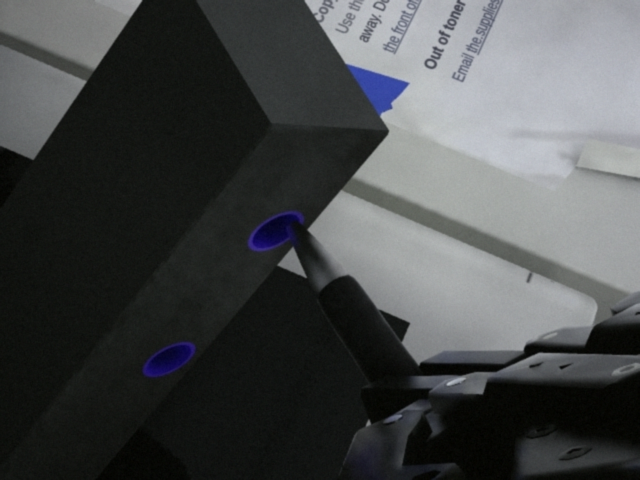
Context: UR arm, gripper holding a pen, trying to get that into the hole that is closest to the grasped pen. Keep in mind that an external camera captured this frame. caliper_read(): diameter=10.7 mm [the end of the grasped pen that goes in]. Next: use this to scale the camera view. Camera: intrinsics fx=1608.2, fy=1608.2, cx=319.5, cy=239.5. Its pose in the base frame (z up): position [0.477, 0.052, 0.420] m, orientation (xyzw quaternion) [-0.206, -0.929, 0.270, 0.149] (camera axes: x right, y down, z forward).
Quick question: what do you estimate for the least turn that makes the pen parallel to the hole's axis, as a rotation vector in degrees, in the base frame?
[0, 0, -3]
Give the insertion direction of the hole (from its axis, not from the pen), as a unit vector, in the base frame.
[0.00, -1.00, 0.00]
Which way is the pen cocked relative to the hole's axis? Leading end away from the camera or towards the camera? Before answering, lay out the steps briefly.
If it were straight, the pen would be seen about 63° from end-on
It's seen about 65° from end-on
Its rear end leans 65 - 63 = 2° away from the camera, so its leading end points towards the camera
So: Towards
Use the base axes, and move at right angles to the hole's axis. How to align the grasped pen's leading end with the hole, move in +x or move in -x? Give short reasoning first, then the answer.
Move right ≈ -3.9 mm, along [-0.91, 0.00, 0.42]
Move away from the camera ≈ 3.9 mm, along [-0.42, 0.00, -0.91]
x: -3.9 × -0.91 + 3.9 × -0.42 = 1.9 mm
So: +x
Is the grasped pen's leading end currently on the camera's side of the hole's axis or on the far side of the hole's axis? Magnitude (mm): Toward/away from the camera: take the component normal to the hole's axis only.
3.9 mm to the camera's side
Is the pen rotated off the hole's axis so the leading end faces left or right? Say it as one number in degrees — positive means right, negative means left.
-3
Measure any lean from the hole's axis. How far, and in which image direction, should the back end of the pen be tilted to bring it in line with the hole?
3° to the left
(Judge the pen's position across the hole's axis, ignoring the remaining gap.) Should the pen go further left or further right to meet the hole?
left
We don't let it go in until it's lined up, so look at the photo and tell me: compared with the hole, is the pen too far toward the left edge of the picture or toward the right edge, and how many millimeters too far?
Toward the right edge, 3.9 mm
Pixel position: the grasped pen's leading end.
(292, 225)
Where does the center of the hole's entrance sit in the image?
(276, 231)
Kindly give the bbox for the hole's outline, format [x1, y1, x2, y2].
[252, 214, 299, 248]
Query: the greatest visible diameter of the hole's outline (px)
53
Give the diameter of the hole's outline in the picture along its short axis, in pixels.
24
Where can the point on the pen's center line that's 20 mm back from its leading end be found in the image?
(337, 292)
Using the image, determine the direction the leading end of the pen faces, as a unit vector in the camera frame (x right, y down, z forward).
[-0.51, -0.75, 0.41]
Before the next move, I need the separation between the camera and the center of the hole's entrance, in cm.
37.4 cm
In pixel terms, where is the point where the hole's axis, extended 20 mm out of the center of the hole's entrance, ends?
(315, 298)
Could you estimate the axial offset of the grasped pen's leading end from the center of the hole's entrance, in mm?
2.8
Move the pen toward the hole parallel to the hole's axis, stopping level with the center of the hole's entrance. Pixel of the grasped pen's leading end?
(286, 215)
